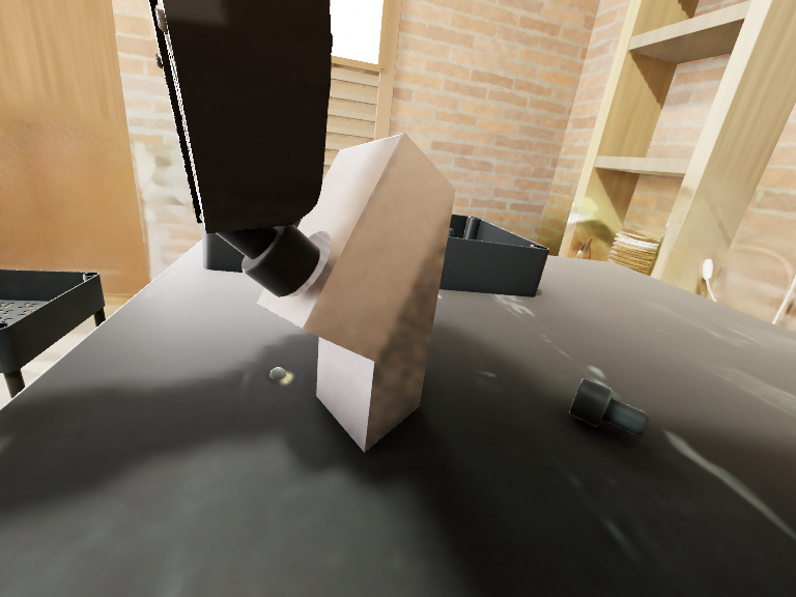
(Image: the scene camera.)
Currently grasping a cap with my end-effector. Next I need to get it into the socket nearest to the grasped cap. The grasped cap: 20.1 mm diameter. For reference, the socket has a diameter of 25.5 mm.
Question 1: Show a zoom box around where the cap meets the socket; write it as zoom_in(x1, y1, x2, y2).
zoom_in(160, 190, 340, 370)
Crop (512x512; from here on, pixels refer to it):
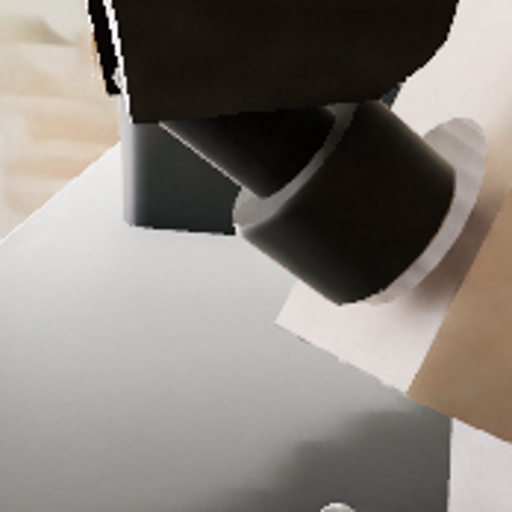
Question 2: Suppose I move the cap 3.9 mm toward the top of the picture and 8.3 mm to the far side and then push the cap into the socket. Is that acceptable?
No. Swing the cap's back end 8.9° toward the bottom of the picture and 3.0° to the near side, pivoting on its leading end. Then make that move, and guide it straight in.
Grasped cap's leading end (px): (395, 235)
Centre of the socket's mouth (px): (415, 208)
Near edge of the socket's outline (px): (460, 233)
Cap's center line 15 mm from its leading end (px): (287, 148)
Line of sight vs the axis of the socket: 65.1°
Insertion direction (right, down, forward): [0.64, 0.42, 0.64]
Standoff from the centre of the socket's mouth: 4.2 mm
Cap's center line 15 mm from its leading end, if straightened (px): (275, 167)
